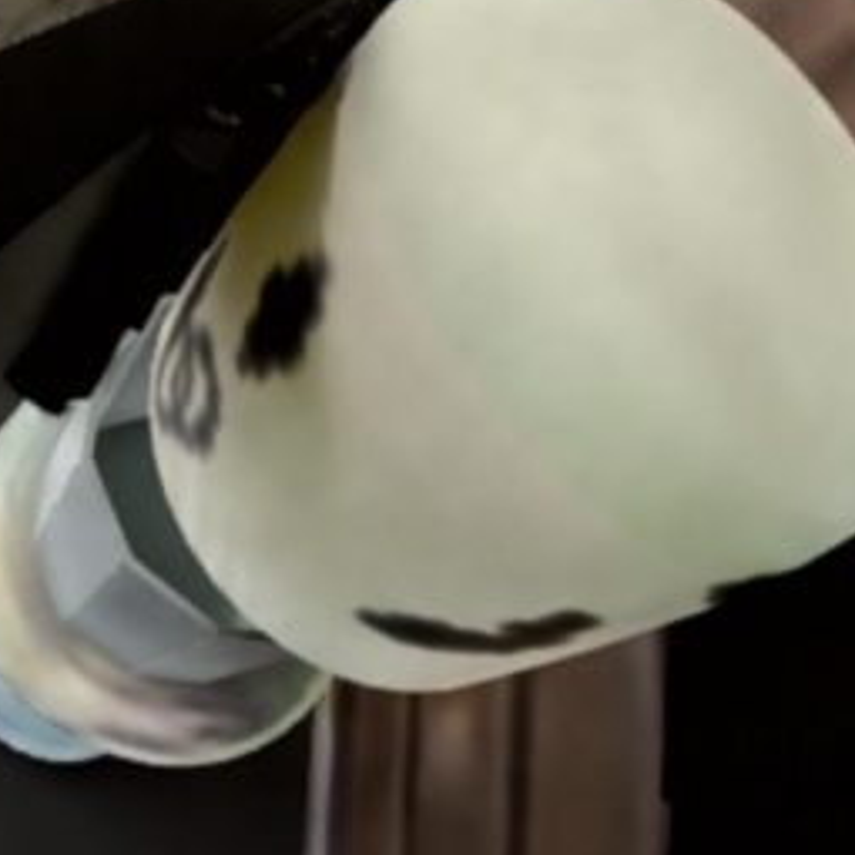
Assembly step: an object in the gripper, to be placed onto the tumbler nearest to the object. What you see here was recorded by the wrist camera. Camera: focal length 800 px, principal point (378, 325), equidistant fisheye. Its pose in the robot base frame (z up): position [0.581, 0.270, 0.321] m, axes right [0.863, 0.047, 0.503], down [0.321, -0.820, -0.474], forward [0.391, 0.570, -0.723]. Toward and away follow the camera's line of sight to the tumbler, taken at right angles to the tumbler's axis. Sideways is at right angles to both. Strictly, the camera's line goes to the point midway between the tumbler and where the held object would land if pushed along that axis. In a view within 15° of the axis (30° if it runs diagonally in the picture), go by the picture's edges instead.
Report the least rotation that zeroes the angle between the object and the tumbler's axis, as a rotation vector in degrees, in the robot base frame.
[0, 0, 0]
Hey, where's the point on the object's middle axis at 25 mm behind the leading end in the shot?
(527, 338)
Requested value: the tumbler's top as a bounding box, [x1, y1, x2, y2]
[84, 283, 439, 646]
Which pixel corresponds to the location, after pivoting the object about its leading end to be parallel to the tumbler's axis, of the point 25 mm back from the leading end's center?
(528, 339)
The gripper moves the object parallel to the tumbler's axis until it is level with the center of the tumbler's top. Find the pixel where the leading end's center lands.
(320, 488)
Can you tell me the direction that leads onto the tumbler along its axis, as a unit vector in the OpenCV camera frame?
[-0.50, 0.47, 0.72]
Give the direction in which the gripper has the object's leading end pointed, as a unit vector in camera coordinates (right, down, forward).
[-0.50, 0.48, 0.72]
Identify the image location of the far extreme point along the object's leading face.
(524, 326)
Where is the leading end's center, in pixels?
(402, 431)
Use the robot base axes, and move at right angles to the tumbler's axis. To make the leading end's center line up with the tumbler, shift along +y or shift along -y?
+y
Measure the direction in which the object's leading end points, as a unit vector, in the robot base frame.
[0.00, -0.01, -1.00]
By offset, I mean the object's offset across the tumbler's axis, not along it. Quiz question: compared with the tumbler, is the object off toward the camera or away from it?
Away from it
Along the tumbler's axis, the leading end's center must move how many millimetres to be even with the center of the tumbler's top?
23 mm
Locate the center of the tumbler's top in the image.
(277, 451)
